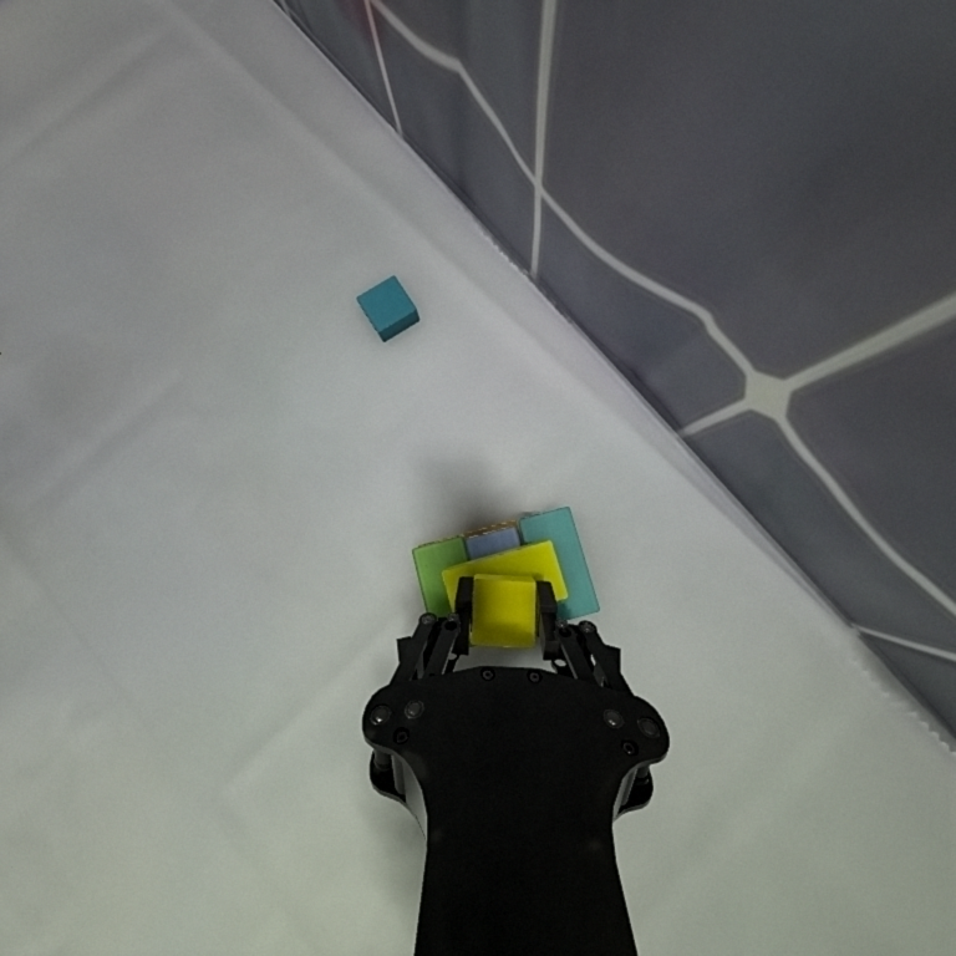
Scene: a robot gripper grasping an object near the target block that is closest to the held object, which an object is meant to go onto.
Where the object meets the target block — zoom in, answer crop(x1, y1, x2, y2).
crop(400, 470, 620, 690)
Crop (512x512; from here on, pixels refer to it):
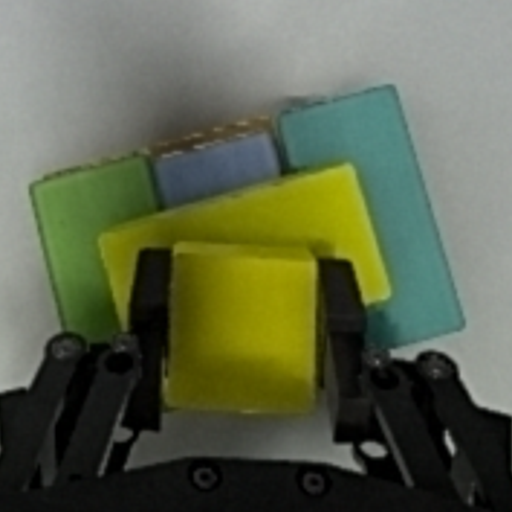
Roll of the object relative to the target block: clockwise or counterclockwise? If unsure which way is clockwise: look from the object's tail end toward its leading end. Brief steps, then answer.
Across its leading end, its midline runs from [170, 311] to [307, 319]
Matched to the target block, that would run from [173, 334] to [304, 296]
So it's rolled about 19° clockwise
Final answer: Clockwise
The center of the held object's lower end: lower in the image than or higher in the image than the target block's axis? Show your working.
Leading end at [239, 315], target block at [244, 266]
Gap along the axis ≈ 2.7 mm
Pushed straight on, it lands at [238, 313]
Its miss has a component of 46.7 px toward the bottom of the picture
Scale that way ≈ 4.65 px/mm
Offset = 46.7 / 4.65 = 10.0 mm
Final answer: Lower
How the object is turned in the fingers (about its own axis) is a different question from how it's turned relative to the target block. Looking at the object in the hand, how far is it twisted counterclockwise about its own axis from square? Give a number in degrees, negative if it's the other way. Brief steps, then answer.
Across its leading end, its midline runs from [170, 311] to [307, 319]
Square in the fingers, that would run from [170, 312] to [307, 318]
So it's rolled about 1° clockwise
Final answer: -1
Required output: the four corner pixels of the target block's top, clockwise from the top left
[96, 235], [352, 161], [394, 297], [132, 374]
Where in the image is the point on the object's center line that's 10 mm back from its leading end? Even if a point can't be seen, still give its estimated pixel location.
[241, 328]
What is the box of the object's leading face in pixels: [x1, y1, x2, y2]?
[167, 240, 310, 392]
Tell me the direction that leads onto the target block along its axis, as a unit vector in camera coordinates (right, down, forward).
[0.02, 0.13, 0.99]
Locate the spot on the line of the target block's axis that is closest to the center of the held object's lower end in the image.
[244, 268]
